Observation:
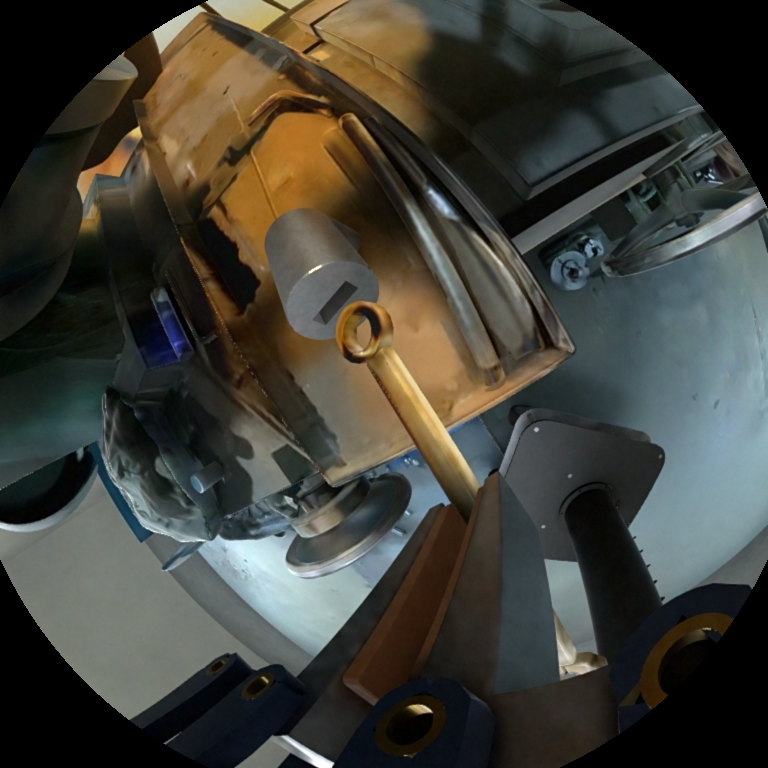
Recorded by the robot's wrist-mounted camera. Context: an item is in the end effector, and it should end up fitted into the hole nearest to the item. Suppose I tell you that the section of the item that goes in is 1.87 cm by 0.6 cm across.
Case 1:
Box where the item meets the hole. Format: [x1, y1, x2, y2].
[230, 190, 570, 530]
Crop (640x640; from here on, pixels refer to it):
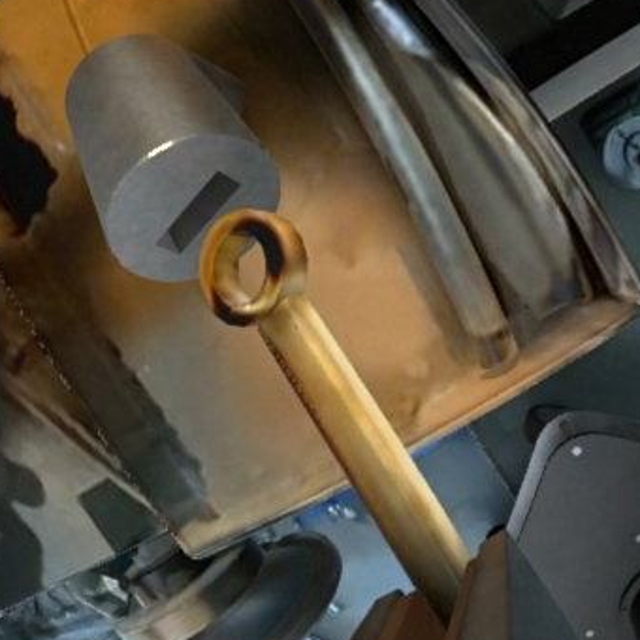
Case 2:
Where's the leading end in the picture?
[225, 228]
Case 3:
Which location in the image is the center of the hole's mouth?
[197, 214]
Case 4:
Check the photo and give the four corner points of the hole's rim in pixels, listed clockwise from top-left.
[217, 170], [242, 184], [179, 255], [154, 244]
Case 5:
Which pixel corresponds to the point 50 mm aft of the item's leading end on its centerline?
[389, 486]
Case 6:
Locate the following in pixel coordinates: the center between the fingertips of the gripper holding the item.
[475, 635]
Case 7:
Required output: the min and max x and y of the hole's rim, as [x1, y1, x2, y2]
[154, 170, 242, 255]
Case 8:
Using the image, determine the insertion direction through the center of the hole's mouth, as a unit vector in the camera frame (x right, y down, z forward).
[-0.43, -0.76, 0.48]
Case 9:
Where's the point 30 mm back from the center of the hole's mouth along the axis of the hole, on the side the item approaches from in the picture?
[260, 326]
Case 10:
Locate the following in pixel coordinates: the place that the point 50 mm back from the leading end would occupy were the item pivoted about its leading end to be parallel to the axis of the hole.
[375, 484]
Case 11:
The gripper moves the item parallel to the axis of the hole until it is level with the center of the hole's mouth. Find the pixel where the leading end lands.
[200, 187]
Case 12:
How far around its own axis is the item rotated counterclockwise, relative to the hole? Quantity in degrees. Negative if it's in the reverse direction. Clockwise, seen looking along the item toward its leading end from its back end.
+12
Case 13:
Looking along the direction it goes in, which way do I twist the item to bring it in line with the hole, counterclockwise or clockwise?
Twist it 12° clockwise.
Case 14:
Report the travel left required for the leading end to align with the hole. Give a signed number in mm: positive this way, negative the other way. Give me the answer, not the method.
+3.1
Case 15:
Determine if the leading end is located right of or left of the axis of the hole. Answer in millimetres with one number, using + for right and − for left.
+3.1
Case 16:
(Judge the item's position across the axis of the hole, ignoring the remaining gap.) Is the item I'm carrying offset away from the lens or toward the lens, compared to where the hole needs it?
It's offset toward the lens.
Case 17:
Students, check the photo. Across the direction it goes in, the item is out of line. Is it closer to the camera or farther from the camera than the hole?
Closer
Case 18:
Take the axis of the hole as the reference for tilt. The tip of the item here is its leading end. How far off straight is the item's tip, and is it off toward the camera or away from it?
11°, toward the camera
